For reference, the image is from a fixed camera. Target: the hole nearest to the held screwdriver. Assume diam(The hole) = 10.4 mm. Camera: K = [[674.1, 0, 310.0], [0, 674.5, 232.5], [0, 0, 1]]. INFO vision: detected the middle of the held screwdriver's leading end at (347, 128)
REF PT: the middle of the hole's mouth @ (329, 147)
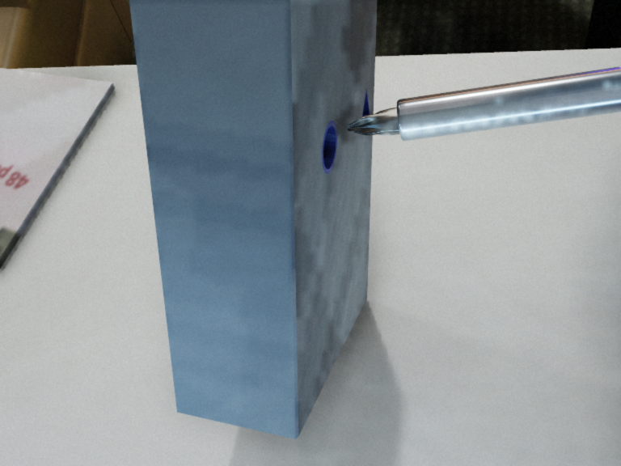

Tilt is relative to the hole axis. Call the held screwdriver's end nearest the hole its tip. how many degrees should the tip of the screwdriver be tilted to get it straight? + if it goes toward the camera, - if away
-5°
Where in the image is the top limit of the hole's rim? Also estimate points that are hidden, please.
(331, 125)
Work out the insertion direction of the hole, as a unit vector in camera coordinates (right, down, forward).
[-0.95, -0.13, 0.29]
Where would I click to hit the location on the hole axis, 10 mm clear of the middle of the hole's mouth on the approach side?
(370, 151)
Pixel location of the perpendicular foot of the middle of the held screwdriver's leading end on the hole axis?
(345, 149)
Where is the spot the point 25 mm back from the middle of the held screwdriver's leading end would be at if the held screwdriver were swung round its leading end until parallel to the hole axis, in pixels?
(455, 137)
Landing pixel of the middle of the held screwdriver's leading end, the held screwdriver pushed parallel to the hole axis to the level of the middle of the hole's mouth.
(332, 126)
